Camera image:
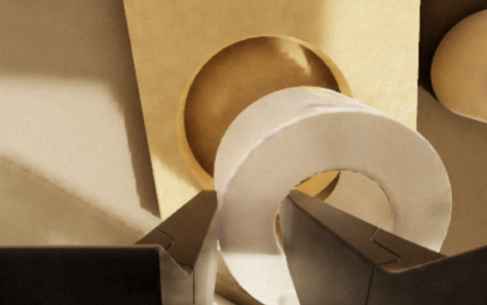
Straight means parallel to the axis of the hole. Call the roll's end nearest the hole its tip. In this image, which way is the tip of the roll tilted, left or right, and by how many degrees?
Left, 5 degrees
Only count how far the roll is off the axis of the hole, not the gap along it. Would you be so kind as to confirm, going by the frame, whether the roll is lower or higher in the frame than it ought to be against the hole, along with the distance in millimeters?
Lower, 14 mm
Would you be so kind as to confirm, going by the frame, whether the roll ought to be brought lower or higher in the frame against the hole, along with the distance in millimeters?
Higher, 14 mm
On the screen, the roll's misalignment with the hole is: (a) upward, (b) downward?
(b) downward
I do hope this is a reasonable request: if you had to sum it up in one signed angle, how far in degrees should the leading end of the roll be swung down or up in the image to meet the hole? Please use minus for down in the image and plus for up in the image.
-3°
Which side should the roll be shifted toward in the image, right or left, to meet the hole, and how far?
Left, 13 mm
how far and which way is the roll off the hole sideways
13 mm right
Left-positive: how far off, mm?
-13 mm
